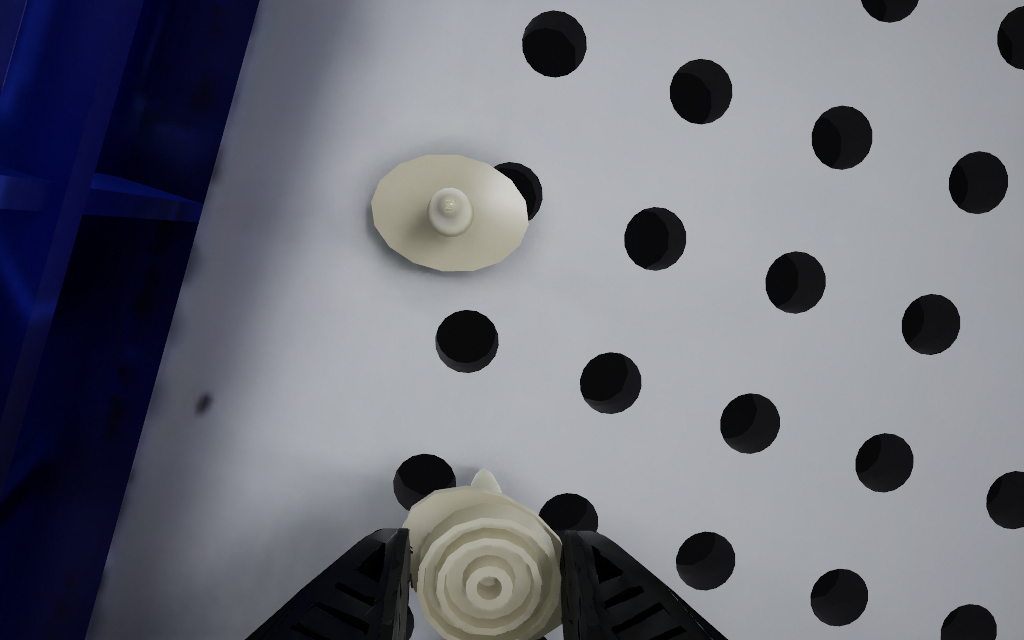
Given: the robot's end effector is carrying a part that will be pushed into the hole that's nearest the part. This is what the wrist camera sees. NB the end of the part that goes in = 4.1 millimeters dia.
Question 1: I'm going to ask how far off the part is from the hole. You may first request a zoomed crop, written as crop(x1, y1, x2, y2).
crop(350, 330, 630, 610)
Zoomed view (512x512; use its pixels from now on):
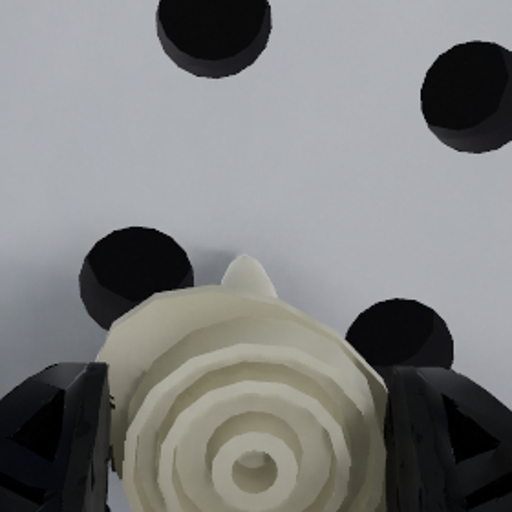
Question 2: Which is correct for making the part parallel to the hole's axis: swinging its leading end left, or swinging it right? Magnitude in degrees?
left, 1.0°
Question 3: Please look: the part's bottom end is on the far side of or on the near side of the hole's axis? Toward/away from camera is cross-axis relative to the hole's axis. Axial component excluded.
near side
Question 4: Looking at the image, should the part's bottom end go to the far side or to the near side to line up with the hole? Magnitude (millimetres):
far side, 3 mm
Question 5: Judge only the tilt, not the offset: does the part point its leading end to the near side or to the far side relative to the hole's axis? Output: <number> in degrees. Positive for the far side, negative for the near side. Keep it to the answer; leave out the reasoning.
-5.3
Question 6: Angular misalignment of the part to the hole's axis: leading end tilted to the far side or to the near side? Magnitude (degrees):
near side, 5.3°
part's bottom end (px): (244, 253)
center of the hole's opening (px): (136, 282)
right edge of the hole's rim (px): (194, 281)
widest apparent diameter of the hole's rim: 115 px
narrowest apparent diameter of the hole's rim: 111 px
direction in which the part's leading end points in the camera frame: [-0.05, -0.19, 0.98]
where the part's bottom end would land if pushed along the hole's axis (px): (243, 245)
